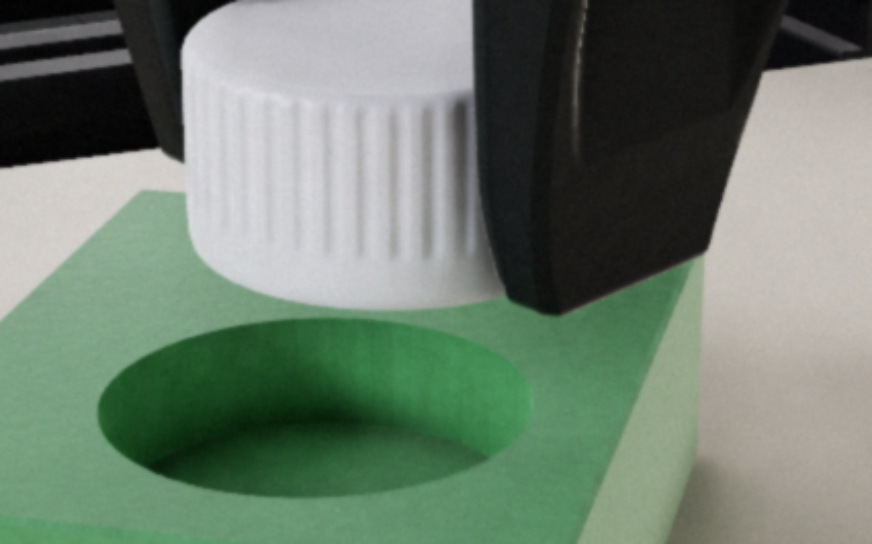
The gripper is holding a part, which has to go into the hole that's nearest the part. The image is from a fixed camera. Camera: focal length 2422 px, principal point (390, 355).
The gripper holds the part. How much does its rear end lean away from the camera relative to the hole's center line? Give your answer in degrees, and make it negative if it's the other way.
-2
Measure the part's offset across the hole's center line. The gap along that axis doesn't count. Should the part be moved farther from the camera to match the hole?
No
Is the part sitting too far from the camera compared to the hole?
Yes
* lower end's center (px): (394, 229)
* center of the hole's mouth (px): (315, 400)
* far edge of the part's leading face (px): (389, 158)
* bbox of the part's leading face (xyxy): [189, 159, 598, 311]
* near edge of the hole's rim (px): (314, 498)
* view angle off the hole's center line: 66°
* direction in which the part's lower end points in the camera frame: [0.01, 0.91, 0.42]
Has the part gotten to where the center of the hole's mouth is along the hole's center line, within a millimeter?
no
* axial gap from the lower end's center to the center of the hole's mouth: 1.28 cm
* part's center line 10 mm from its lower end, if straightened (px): (392, 120)
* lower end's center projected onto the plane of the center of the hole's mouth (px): (396, 364)
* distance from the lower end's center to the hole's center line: 1.04 cm
